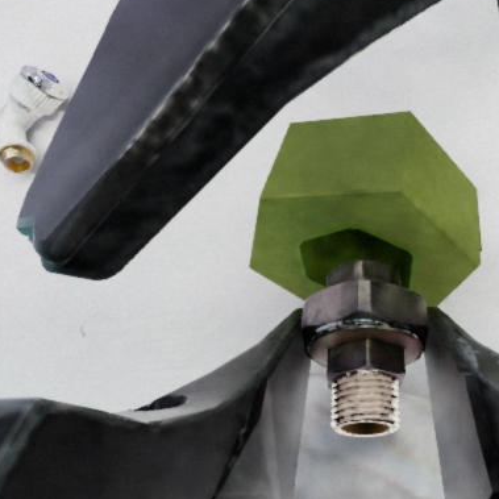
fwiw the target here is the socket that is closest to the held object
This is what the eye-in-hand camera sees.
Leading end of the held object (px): (364, 278)
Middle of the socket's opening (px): (356, 267)
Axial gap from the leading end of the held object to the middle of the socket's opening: 0.5 cm
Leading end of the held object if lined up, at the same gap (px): (354, 277)
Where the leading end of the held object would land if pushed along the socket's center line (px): (366, 267)
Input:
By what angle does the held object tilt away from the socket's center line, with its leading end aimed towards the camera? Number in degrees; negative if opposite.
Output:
-1.4
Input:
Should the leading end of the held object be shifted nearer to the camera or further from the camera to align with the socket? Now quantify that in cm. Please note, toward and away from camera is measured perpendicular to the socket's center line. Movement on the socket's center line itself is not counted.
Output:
Further, 0.1 cm
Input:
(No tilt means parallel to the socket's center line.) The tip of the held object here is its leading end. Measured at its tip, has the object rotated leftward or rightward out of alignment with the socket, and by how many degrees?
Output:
Leftward, 7.8°
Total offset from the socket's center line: 0.4 cm
